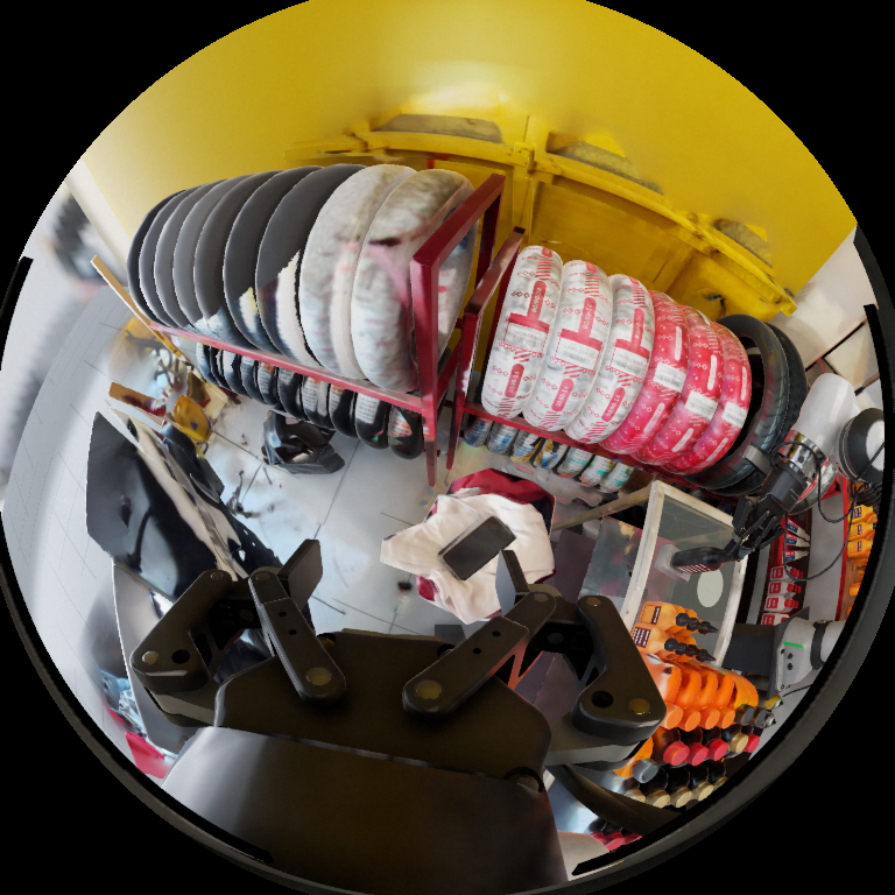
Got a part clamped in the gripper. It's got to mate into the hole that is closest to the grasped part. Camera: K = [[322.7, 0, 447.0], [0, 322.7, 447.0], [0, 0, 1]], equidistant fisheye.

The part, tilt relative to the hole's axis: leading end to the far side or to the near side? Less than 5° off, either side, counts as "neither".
neither
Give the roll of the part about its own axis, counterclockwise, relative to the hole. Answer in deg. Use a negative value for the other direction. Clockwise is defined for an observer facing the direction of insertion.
+2
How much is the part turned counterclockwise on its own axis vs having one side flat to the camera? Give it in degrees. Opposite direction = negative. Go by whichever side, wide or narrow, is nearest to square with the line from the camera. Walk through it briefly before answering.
Across its leading end, its midline runs from (679, 570) to (683, 556)
Square to the camera, that would run from (681, 570) to (680, 555)
So it's rolled about 27° clockwise
So: -27
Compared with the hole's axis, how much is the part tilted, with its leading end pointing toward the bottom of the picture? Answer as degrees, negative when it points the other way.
+2
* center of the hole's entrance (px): (680, 563)
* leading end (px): (681, 563)
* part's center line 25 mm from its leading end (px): (688, 561)
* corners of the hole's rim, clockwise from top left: (674, 549), (690, 560), (685, 576), (668, 565)
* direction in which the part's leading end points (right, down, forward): [-0.05, 0.38, 0.92]
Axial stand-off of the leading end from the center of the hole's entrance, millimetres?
Can't tell exactly from this far: about 0 to 70 mm. A closer look would settle it.
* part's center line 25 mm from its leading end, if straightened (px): (688, 562)
